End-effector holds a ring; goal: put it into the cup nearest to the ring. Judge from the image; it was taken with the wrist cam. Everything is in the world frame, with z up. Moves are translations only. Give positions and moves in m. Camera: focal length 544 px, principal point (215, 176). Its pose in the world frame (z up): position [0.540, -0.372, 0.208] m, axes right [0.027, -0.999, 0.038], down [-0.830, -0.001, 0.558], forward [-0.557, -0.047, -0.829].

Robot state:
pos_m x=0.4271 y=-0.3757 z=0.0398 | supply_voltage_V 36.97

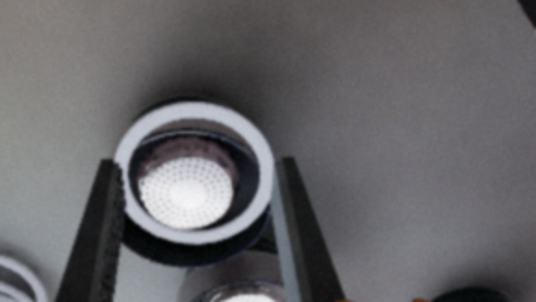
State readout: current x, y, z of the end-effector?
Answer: x=0.4271 y=-0.3757 z=0.0398
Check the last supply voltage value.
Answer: 36.97 V
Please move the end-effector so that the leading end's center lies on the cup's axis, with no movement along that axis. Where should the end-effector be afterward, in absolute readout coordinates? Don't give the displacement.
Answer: x=0.4104 y=-0.3734 z=0.0398
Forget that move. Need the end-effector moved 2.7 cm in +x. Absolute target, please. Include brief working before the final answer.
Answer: Now at x=0.4271 y=-0.3757 z=0.0398
Move by x=0.0270 y=0.0000 z=0.0000
x: 0.4271 + 0.0270 = 0.4541
y: -0.3757 + 0.0000 = -0.3757
z: 0.0398 + 0.0000 = 0.0398
So: x=0.4541 y=-0.3757 z=0.0398
